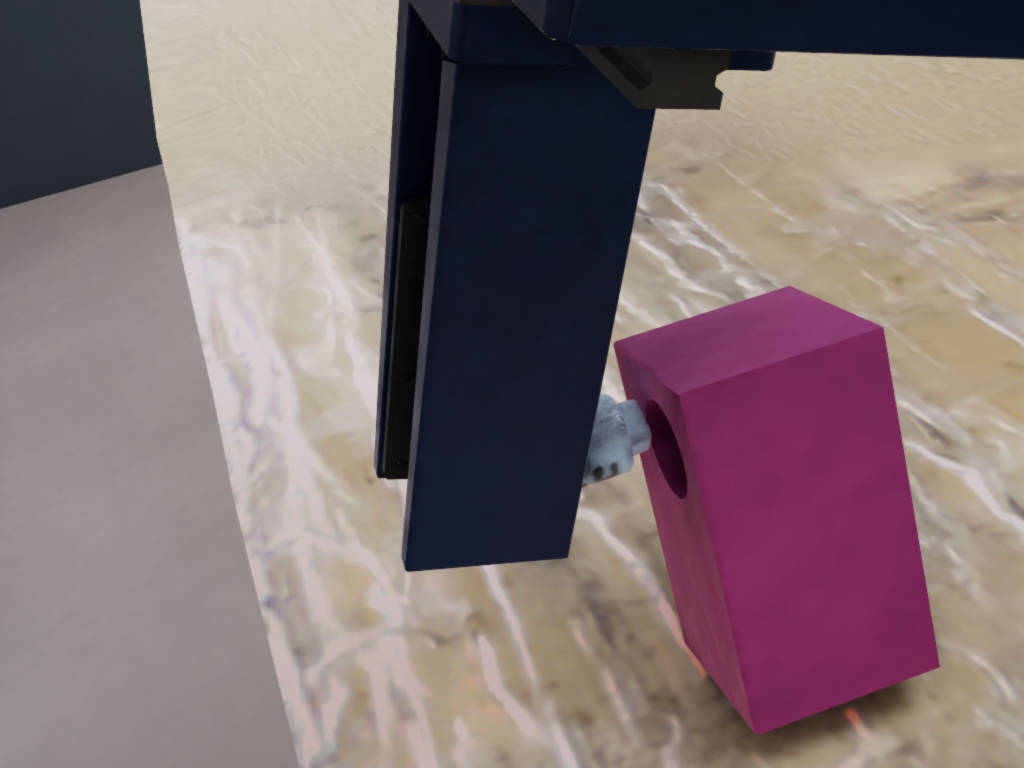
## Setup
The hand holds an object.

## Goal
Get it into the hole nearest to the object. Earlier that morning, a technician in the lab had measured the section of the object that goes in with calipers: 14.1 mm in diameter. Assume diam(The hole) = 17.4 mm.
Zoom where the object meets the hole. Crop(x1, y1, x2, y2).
crop(510, 280, 810, 580)
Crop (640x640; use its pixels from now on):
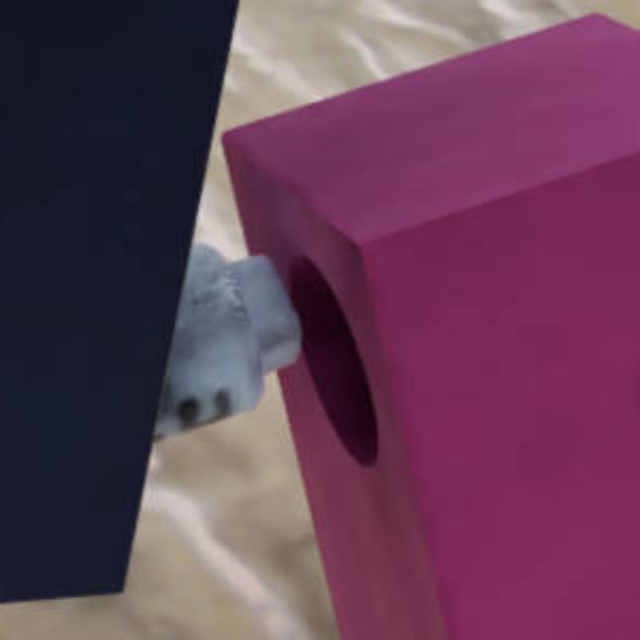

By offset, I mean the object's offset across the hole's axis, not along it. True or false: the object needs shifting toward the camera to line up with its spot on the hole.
True

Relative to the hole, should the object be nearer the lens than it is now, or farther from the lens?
Nearer

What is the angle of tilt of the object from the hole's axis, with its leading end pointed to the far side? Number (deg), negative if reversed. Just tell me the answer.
-1

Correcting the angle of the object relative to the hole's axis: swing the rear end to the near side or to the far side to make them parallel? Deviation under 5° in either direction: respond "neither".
neither
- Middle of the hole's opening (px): (332, 360)
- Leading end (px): (284, 306)
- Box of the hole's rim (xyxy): [289, 253, 378, 467]
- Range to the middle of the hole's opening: 21.1 cm
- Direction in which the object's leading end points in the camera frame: [0.95, -0.30, 0.13]
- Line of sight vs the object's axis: 78°
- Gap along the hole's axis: 1 mm
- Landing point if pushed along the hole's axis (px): (302, 300)
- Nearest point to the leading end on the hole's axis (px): (314, 366)
